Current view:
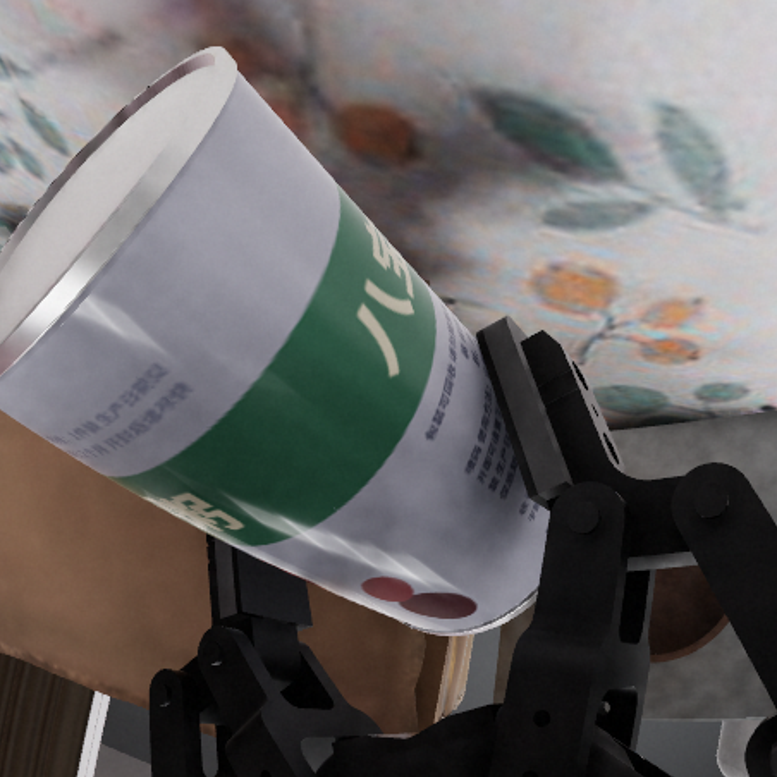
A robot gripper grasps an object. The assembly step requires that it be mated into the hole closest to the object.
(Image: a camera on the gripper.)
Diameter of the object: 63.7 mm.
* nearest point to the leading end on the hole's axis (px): (544, 506)
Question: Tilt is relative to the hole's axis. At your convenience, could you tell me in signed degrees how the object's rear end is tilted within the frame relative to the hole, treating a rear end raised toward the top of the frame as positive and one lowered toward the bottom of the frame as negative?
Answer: +5°
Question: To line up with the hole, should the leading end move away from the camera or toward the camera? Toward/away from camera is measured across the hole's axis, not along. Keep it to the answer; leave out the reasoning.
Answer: toward
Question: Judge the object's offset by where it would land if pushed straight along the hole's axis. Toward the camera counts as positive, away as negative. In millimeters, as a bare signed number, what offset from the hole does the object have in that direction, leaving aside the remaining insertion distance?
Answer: -18.4
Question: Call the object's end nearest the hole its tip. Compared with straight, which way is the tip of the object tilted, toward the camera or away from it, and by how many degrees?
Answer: Toward the camera, 6°
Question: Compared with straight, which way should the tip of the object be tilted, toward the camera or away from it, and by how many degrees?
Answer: Away from the camera, 6°
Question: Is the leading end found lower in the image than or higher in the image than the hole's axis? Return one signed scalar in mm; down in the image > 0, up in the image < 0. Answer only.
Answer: 10.9
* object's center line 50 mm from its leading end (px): (339, 423)
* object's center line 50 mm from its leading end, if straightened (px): (342, 451)
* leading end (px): (465, 513)
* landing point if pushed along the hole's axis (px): (603, 576)
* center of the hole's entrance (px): (654, 571)
